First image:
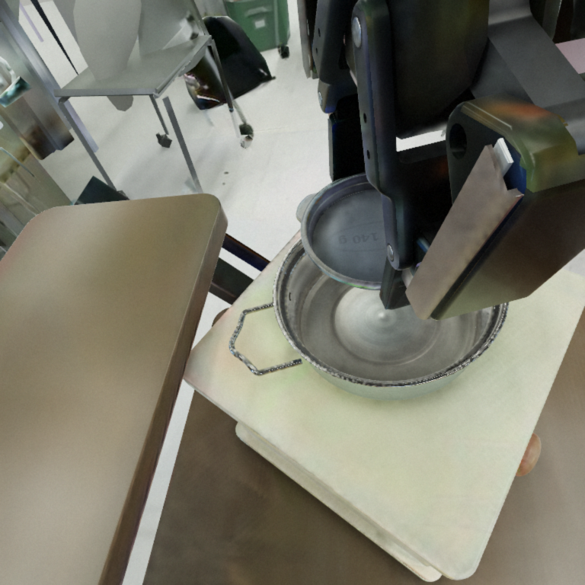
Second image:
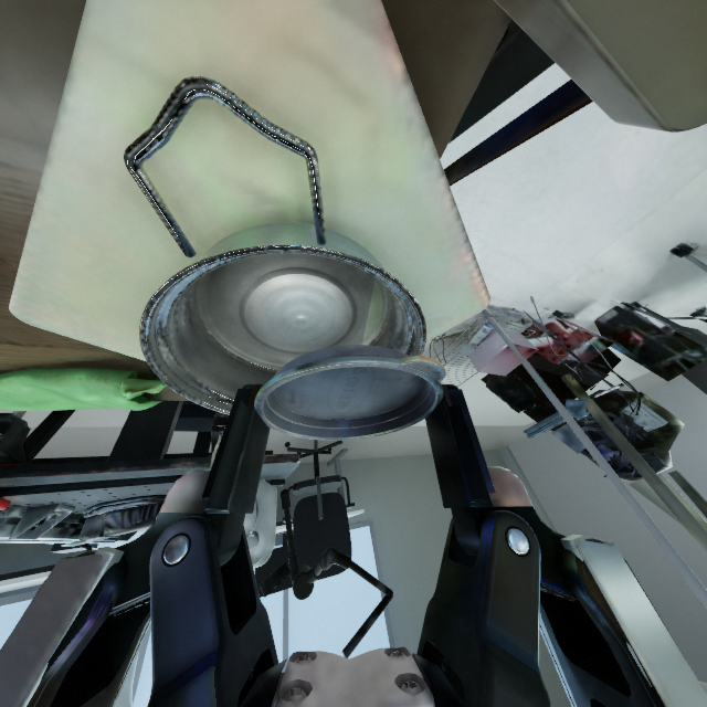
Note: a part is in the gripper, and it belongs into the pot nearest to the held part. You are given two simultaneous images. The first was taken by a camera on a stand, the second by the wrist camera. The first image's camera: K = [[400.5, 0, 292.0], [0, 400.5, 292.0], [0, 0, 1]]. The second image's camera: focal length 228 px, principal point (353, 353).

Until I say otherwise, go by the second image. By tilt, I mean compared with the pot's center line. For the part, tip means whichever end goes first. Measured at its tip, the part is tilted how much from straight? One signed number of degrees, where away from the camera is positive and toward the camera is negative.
-1.6°
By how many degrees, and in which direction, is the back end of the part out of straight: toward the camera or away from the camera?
1.6°, away from the camera
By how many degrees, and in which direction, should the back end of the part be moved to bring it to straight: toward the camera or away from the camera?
1.6°, toward the camera
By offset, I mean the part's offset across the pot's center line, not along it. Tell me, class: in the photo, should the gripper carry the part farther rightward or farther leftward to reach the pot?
It should carry it farther leftward.
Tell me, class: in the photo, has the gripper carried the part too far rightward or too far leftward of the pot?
It has carried it too far rightward.
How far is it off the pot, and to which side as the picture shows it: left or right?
17 mm to the right
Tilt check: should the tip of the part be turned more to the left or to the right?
left
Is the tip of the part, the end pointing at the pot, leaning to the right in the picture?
Yes
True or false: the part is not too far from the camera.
False
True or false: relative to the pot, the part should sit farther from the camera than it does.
False
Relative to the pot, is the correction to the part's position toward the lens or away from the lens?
Toward the lens
